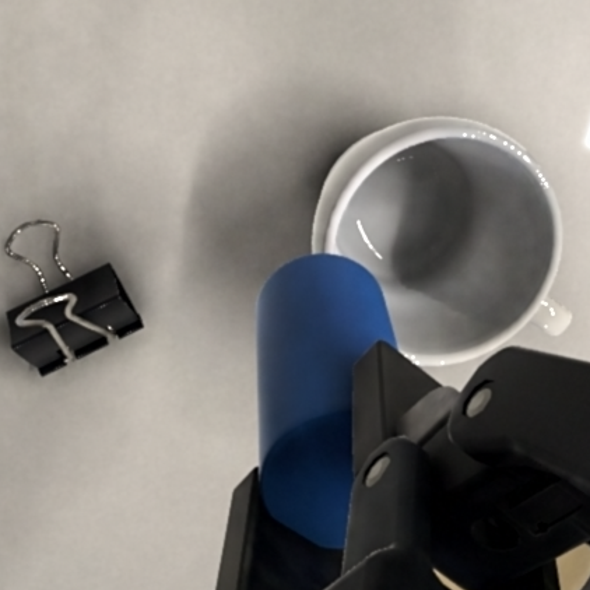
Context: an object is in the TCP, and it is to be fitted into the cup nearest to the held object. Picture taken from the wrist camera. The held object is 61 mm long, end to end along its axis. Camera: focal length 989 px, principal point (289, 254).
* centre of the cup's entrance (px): (444, 251)
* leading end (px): (320, 311)
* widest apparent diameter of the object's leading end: 130 px
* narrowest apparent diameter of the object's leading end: 113 px
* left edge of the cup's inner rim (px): (332, 257)
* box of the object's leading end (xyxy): [255, 252, 384, 366]
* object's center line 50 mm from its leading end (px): (340, 444)
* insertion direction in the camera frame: [-0.17, -0.30, 0.94]
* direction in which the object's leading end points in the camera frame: [-0.04, -0.43, 0.90]
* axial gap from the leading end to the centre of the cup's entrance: 18.2 mm
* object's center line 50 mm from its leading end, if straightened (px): (375, 409)
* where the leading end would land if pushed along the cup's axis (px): (305, 284)

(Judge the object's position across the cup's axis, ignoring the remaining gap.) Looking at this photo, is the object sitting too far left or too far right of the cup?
It's sitting too far left.

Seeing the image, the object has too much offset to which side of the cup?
The left

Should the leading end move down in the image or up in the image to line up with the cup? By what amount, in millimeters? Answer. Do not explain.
up, 6.7 mm

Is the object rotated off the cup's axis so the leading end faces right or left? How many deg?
right, 7°

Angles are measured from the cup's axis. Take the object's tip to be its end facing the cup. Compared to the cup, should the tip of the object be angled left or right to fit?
Left.

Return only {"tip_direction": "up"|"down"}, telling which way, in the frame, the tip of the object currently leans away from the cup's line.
{"tip_direction": "up"}
